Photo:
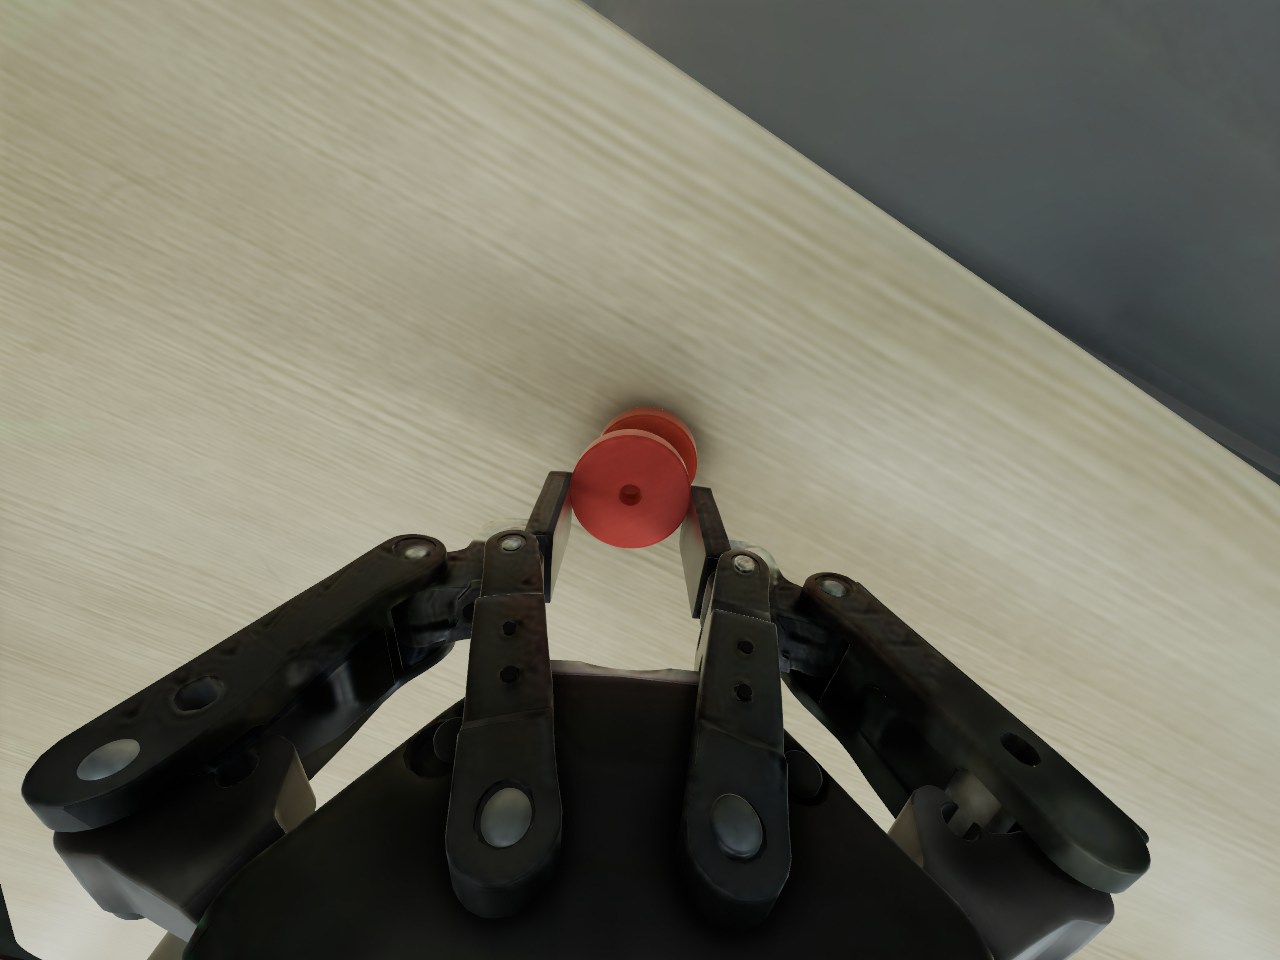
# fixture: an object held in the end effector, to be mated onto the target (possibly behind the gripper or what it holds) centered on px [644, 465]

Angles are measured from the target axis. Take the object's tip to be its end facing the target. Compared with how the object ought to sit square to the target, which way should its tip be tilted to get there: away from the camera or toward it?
Toward it

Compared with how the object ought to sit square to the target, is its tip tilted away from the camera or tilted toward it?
Away from the camera

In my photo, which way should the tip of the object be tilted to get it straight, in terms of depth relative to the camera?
Toward the camera

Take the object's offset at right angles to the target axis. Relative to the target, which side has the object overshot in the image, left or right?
Left

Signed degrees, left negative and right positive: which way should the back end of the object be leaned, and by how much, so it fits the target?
-2.7°

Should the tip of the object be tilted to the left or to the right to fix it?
The tip should be tilted to the right.

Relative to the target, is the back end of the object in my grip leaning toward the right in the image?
Yes
